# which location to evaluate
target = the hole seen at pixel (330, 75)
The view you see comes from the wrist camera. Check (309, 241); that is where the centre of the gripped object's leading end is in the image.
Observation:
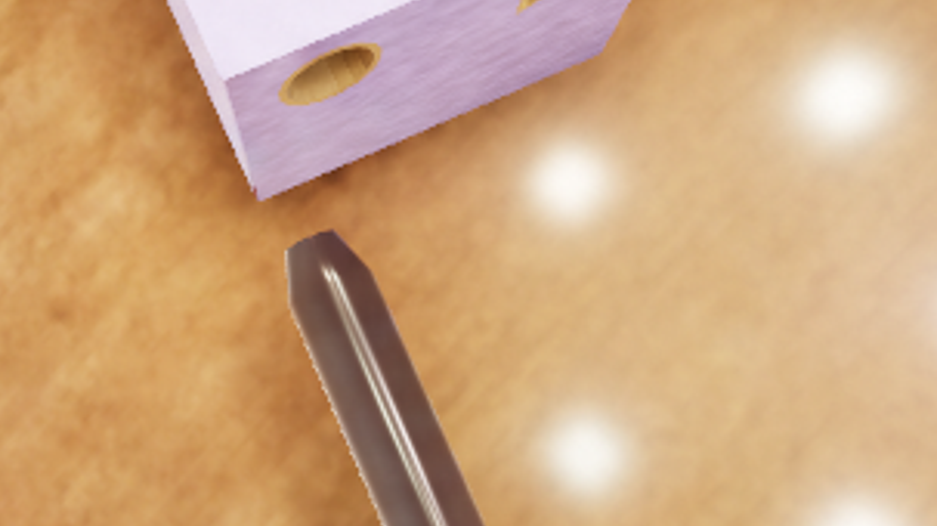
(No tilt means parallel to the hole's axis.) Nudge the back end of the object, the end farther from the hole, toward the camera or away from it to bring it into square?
Toward the camera
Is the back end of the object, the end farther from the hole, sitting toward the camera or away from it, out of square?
Away from it
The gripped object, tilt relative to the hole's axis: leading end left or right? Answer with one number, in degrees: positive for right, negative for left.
+1
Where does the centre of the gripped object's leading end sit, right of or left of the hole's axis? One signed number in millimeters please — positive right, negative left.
-9
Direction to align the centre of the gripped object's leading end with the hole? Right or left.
Right
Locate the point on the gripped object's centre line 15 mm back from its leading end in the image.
(372, 385)
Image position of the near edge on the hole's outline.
(324, 56)
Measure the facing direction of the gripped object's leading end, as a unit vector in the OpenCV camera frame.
[-0.40, -0.90, 0.16]
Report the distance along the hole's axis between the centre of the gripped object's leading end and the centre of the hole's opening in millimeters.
15 mm
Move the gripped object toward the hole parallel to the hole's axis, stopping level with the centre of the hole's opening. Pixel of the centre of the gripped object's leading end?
(250, 112)
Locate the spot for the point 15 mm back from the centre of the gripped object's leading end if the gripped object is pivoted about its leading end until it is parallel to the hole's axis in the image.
(374, 383)
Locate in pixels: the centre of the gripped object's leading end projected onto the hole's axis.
(392, 203)
